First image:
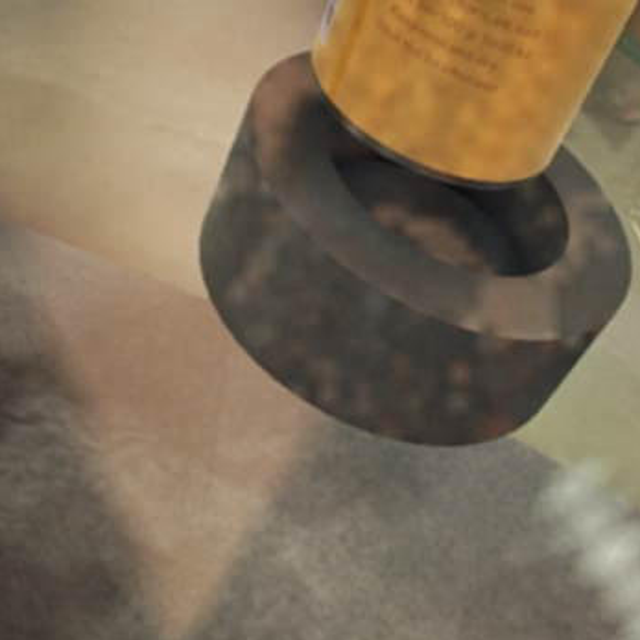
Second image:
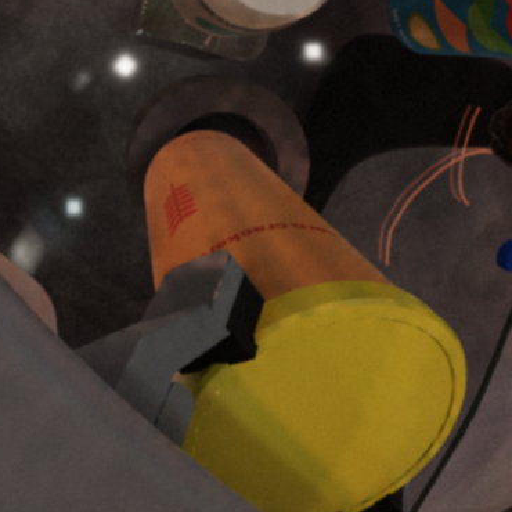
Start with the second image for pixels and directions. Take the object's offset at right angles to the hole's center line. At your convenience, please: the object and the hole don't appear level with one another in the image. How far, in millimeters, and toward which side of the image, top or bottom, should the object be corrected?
Toward the top, 5.7 mm
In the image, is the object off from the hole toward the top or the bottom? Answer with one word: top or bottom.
bottom
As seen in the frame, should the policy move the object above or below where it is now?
Above
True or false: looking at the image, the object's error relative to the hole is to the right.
False
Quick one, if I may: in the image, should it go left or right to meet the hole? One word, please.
right
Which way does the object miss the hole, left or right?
left
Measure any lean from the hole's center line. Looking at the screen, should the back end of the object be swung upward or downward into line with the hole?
upward
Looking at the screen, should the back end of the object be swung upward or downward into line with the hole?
upward
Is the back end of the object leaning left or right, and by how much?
Left, 3°
